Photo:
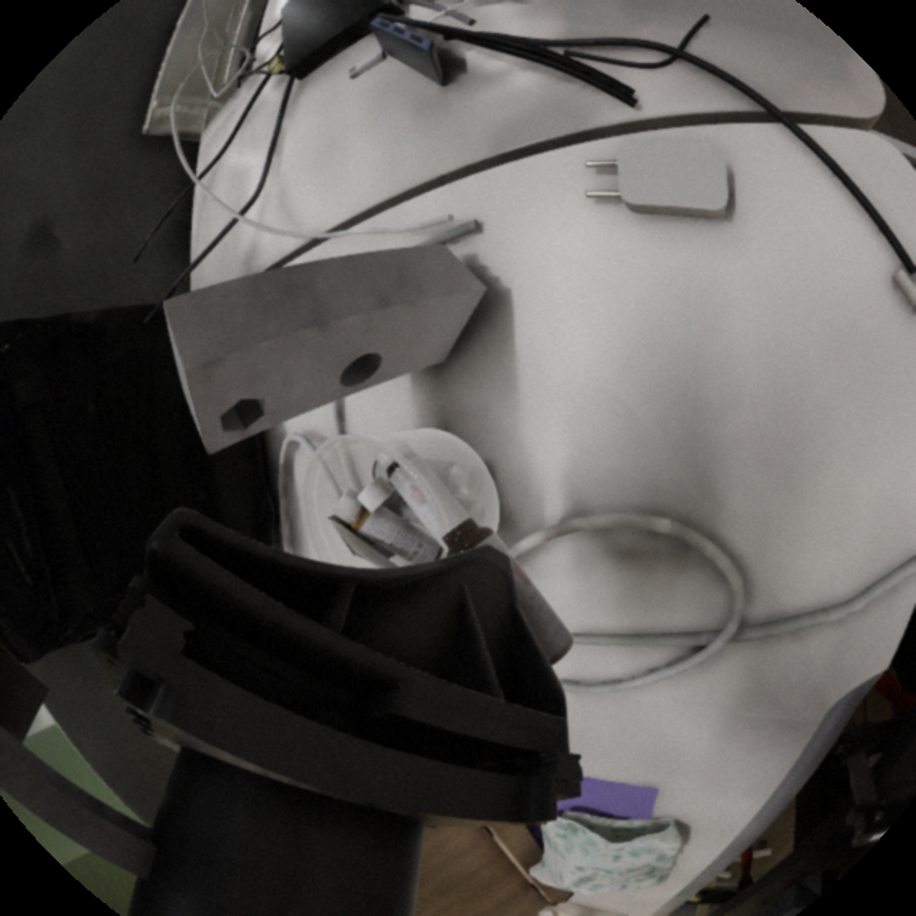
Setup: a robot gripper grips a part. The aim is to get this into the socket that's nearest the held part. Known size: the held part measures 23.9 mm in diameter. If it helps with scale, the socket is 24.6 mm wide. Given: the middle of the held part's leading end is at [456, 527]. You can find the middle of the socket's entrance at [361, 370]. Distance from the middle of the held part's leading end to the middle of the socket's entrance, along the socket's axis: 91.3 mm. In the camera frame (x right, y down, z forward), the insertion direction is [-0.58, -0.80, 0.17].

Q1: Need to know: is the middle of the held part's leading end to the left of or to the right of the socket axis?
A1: left

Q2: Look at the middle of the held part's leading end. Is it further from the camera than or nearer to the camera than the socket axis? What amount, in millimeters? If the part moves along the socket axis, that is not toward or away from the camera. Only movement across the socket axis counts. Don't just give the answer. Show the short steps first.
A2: Leading end at [456, 527], socket at [361, 370]
Gap along the axis ≈ 91.3 mm
Pushed straight in, it lands at [345, 367]
Its miss has a component of 10.9 px nearer to the camera
Scale that way ≈ 0.97 px/mm
Offset = 10.9 / 0.97 = 11.2 mm
=> 11.2 mm nearer
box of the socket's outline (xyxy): [339, 353, 381, 386]
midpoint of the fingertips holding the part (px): [475, 567]
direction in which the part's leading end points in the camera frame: [-0.59, -0.79, 0.20]
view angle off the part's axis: 87°
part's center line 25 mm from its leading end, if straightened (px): [491, 575]
